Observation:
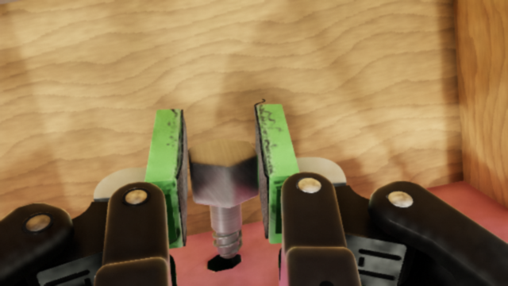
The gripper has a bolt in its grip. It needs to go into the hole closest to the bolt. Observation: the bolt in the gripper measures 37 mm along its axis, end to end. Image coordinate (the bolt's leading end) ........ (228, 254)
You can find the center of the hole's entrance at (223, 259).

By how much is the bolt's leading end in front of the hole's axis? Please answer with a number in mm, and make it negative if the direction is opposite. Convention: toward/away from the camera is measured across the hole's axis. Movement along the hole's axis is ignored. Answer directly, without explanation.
+0.6

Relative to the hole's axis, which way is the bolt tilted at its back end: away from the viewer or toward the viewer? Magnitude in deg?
toward, 7°

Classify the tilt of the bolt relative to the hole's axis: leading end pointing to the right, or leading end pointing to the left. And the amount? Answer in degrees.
left, 7°

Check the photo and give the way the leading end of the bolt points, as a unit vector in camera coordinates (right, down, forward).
[0.03, 0.93, 0.36]

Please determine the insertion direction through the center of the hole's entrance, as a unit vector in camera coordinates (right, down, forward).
[0.18, 0.95, 0.26]

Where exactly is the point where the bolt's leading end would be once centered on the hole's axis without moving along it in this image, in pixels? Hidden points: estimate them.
(222, 254)

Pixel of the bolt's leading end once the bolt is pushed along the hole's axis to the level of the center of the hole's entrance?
(229, 259)
